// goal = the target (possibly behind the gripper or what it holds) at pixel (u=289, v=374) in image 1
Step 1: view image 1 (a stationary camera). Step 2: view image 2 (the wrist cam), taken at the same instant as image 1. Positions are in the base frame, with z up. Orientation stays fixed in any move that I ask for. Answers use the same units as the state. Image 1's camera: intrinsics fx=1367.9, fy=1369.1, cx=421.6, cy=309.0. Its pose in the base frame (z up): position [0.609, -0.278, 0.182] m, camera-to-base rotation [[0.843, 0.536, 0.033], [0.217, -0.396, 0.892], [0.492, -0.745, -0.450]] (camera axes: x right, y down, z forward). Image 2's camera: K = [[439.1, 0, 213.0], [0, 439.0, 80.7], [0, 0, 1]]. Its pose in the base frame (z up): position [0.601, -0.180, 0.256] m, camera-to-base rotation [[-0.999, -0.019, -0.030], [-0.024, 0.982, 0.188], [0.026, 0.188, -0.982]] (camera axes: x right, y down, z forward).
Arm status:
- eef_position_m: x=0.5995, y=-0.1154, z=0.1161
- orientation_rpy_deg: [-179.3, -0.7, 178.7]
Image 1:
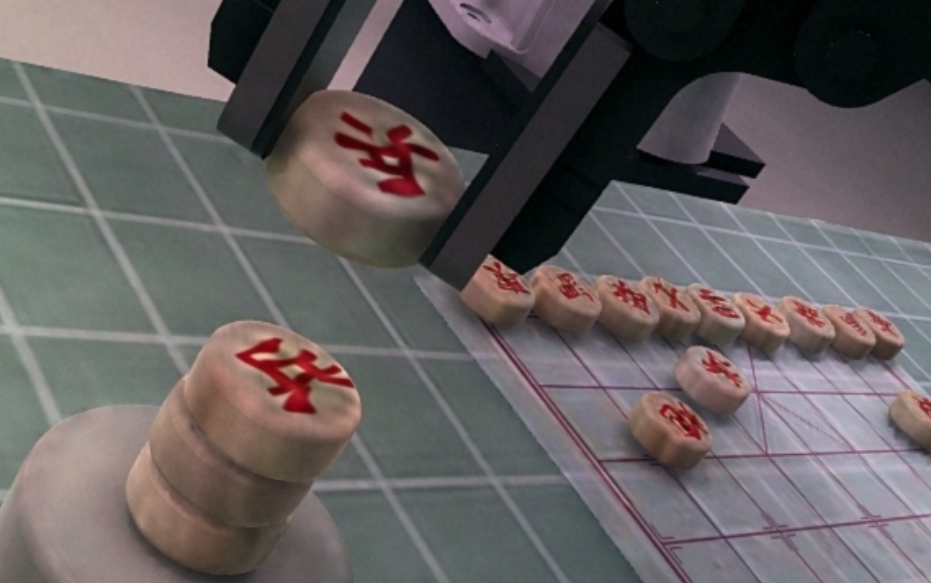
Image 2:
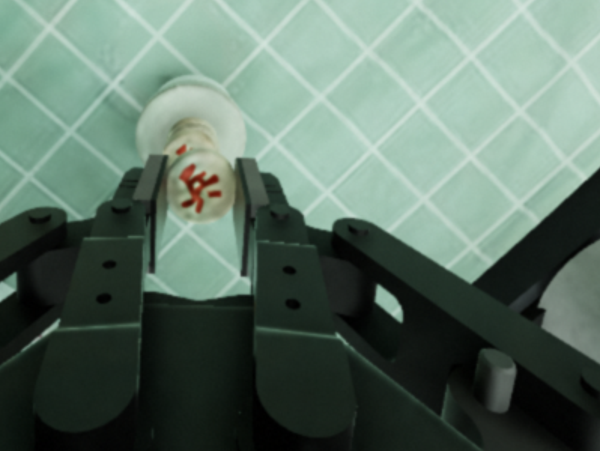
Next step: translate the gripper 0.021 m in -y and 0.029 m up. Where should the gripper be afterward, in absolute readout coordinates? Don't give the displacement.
x=0.5995, y=-0.1364, z=0.1451

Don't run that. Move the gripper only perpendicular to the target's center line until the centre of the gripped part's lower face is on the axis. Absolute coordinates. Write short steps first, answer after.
Now at x=0.5995, y=-0.1154, z=0.1161
Move by x=0.0047, y=0.0049, z=0.0000
x: 0.5995 + 0.0047 = 0.6042
y: -0.1154 + 0.0049 = -0.1105
z: 0.1161 + 0.0000 = 0.1161
=> x=0.6042, y=-0.1105, z=0.1161
